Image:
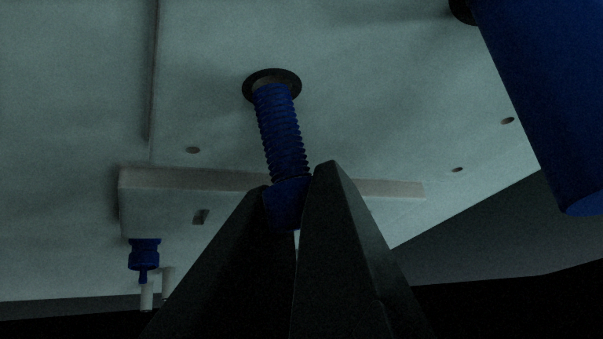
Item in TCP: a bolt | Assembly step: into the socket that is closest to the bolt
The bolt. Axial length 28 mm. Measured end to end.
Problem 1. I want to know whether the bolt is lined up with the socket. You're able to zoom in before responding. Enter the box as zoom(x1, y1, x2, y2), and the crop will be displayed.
zoom(160, 30, 390, 260)
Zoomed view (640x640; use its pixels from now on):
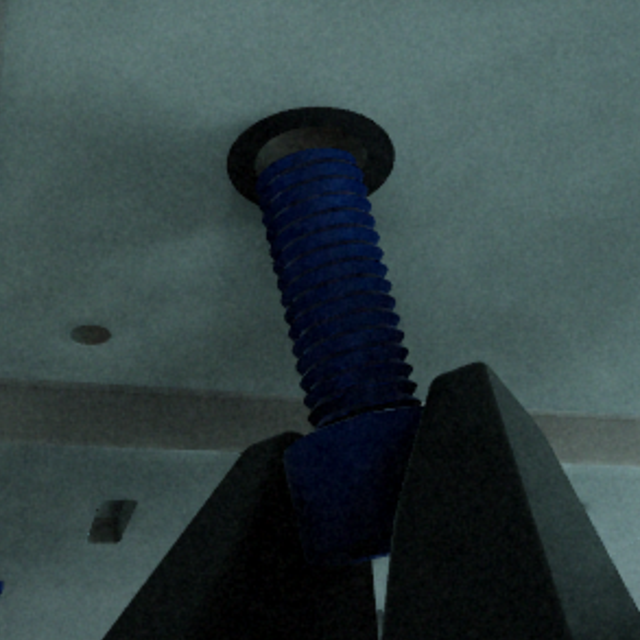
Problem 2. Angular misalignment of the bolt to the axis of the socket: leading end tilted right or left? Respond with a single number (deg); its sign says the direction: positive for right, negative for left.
-7
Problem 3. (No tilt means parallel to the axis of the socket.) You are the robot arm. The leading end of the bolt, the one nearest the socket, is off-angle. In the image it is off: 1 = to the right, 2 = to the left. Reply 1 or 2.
2
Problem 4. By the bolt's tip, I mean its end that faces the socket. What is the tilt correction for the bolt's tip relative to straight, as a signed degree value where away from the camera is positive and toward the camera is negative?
+12°
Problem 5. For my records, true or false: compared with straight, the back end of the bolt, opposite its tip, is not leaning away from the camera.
False
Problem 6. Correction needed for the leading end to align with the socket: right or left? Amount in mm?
0 mm
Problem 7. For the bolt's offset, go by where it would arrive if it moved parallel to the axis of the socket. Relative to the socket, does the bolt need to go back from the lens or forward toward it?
Back from the lens, 2 mm.
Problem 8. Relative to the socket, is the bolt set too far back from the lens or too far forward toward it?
Too far forward toward the lens, 2 mm.
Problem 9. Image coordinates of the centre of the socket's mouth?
(311, 164)
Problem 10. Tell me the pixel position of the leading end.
(307, 175)
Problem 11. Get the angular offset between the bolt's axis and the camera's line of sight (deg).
64 degrees
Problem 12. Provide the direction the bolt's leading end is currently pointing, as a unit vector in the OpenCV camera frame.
[-0.24, -0.94, 0.25]
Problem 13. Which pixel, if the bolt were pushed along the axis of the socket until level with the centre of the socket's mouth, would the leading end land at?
(304, 145)
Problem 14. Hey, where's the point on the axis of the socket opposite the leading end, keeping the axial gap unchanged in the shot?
(314, 193)
